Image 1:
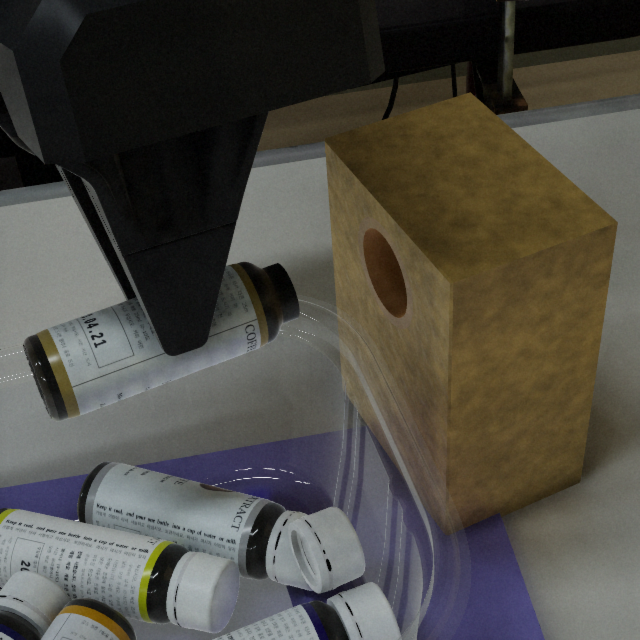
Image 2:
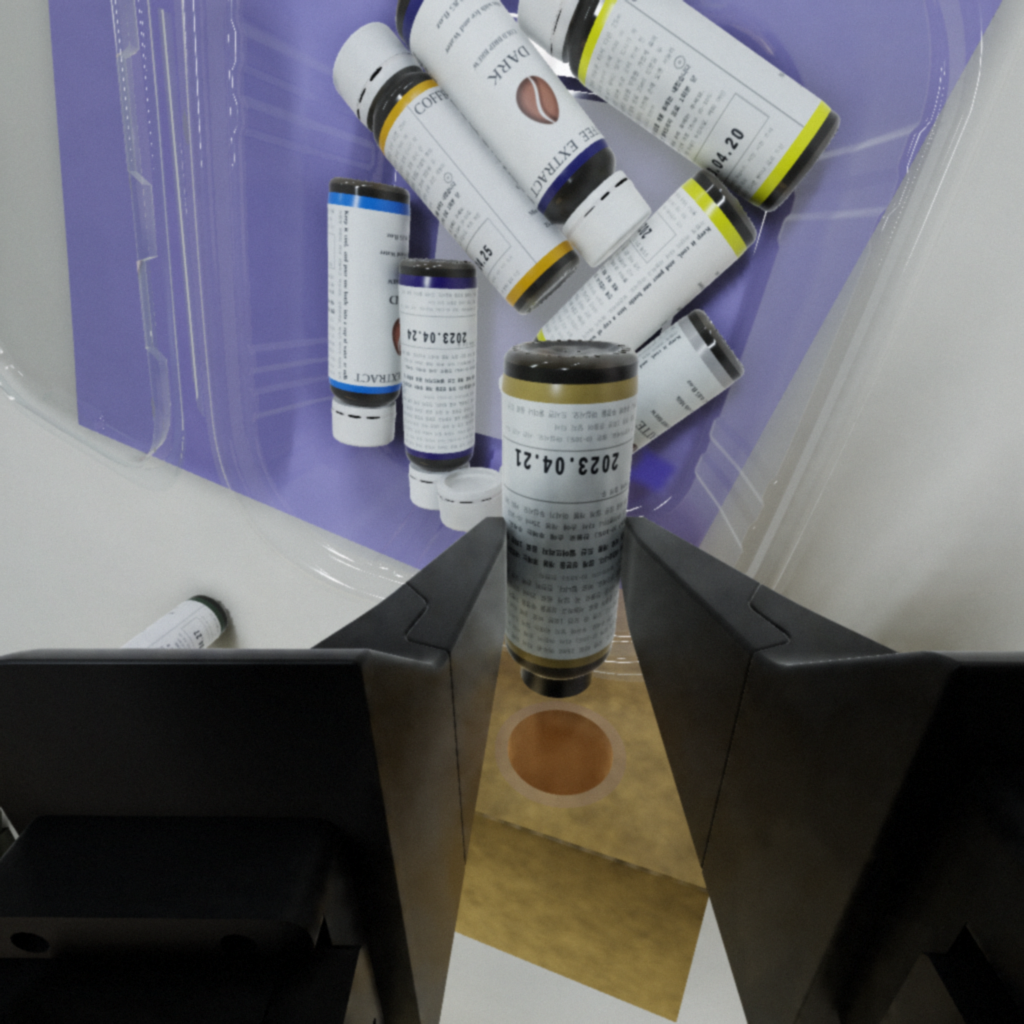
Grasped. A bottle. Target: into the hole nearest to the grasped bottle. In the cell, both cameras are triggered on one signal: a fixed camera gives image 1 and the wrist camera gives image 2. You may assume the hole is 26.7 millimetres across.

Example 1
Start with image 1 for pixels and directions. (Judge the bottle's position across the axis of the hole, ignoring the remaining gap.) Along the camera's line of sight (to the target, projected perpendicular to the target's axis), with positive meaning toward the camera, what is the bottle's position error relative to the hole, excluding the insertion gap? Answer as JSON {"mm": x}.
{"mm": 5}
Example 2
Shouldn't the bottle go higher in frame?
No
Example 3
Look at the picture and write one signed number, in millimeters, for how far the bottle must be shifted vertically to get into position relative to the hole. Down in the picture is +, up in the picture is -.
+4 mm
